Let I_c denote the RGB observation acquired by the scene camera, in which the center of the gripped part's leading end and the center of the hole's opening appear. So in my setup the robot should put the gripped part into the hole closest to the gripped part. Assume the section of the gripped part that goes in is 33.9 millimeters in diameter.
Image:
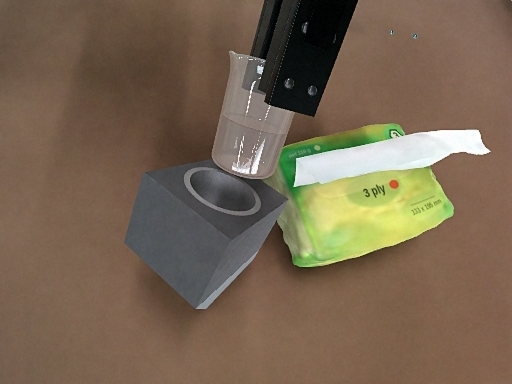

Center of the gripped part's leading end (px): (242, 167)
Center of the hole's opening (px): (224, 189)
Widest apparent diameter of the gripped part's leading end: 61 px
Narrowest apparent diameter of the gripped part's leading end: 21 px
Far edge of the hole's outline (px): (230, 176)
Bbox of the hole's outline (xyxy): [189, 170, 255, 211]
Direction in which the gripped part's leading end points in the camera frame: [-0.28, 0.87, 0.41]
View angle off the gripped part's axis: 70°
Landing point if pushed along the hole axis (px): (230, 192)

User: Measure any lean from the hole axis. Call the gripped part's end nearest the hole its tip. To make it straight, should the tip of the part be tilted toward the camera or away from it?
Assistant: The tip should be tilted 2° away from the camera.

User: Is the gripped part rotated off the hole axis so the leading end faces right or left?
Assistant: Right

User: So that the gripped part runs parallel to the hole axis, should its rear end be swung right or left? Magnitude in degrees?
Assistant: Right, 8°

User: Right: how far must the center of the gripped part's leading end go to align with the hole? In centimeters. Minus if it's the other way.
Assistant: -0.39

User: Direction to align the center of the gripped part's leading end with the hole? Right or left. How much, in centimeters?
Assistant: Left, 0.39 cm
